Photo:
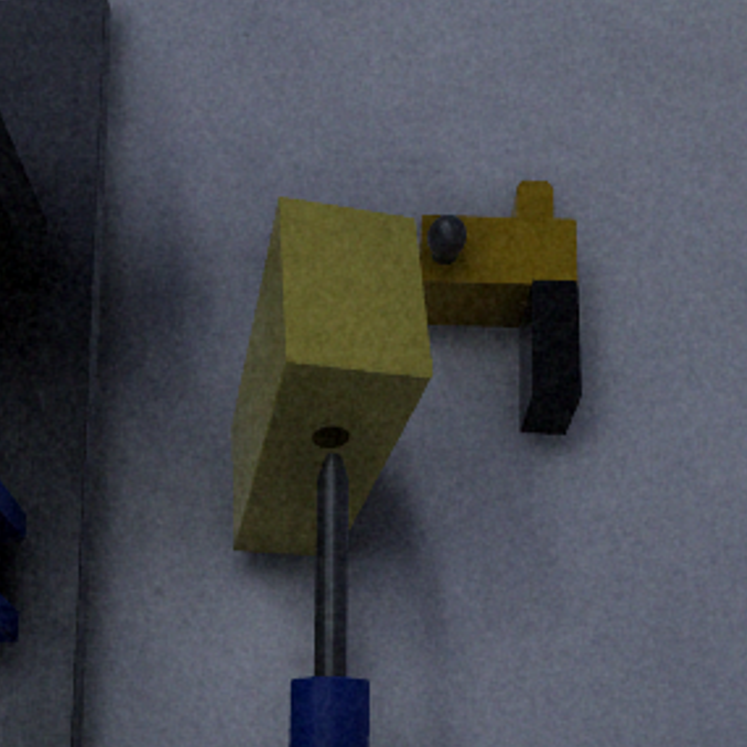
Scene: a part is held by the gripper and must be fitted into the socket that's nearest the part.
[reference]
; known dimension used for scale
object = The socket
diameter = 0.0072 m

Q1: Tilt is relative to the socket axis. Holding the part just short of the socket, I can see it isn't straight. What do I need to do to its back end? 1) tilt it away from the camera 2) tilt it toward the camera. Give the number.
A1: 2

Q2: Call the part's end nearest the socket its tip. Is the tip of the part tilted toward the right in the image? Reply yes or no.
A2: yes
